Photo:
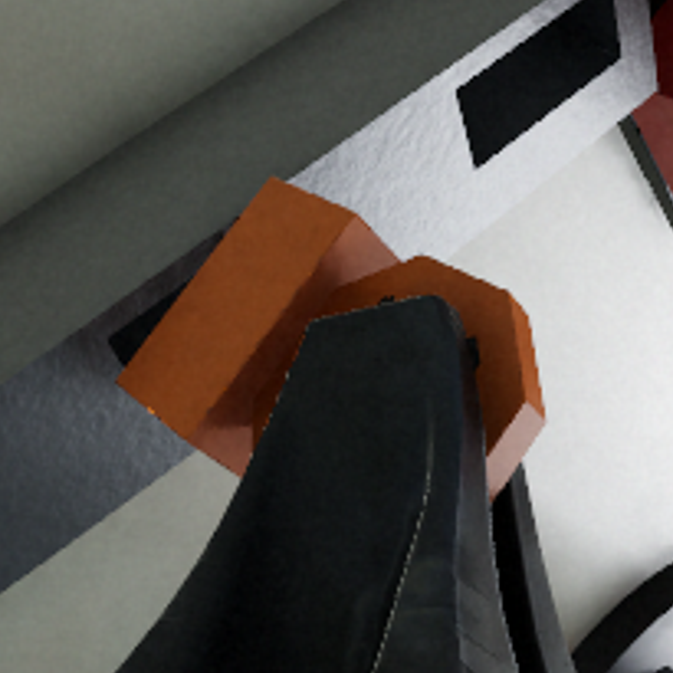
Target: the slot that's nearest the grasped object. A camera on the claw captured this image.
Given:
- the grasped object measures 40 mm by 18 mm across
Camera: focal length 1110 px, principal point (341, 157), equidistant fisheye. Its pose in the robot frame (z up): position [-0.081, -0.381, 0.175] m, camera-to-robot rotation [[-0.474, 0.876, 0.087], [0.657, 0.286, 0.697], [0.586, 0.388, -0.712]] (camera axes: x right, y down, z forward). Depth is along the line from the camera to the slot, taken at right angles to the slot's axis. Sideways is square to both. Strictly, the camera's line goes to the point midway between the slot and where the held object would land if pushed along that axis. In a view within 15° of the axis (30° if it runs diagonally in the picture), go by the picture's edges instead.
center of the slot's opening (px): (231, 303)
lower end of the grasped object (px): (227, 306)
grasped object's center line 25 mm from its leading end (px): (324, 366)
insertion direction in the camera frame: [-0.59, -0.39, 0.71]
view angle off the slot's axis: 44.8 deg
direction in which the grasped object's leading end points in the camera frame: [-0.62, -0.23, 0.75]
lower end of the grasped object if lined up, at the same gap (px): (246, 317)
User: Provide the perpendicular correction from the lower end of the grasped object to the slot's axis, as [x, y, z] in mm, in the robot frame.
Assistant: [1.0, 4.8, 0.0]
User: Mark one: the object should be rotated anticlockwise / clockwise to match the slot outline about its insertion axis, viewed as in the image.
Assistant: clockwise
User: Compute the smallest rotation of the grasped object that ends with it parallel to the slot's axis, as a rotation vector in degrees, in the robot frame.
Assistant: [-2, 9, 0]
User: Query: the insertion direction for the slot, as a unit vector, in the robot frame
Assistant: [0.00, 0.00, -1.00]
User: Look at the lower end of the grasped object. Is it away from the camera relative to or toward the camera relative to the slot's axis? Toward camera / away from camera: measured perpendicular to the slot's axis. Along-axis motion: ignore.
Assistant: toward
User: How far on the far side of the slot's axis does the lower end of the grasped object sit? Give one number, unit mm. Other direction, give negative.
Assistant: -4.8
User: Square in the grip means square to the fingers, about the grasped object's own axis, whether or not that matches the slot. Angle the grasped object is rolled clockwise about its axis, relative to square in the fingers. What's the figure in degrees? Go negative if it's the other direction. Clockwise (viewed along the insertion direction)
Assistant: -1.0
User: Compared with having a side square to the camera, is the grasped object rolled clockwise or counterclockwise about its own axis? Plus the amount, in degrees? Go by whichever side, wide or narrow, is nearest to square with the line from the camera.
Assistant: 6.8 deg clockwise
